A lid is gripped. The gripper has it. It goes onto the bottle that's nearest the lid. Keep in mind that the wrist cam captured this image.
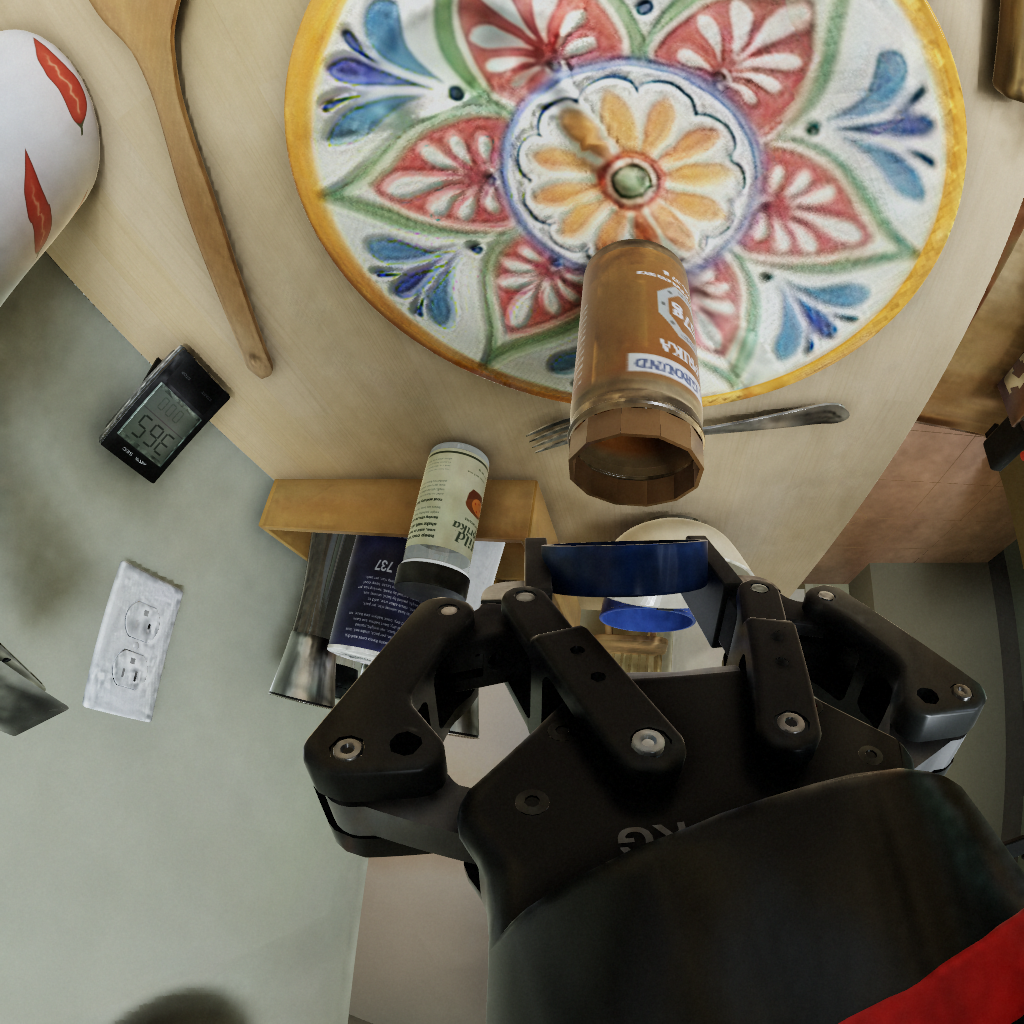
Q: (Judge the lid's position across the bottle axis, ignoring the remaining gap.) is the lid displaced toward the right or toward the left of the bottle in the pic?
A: toward the left

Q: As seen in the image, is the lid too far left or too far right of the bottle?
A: Too far left

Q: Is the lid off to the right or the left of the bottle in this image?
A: The left

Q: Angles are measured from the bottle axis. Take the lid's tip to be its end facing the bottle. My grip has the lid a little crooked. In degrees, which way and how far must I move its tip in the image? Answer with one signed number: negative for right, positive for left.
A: -5°

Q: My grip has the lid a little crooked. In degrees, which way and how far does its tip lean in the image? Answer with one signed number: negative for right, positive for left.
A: 5°

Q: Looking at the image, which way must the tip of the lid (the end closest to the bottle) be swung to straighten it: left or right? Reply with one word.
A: right

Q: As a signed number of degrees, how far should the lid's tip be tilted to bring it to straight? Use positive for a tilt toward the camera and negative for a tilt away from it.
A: -25°

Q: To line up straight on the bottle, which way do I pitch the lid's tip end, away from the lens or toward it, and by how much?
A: Away from the lens, 25°

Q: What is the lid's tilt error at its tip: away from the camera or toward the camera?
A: The tip is off by 25° toward the camera.
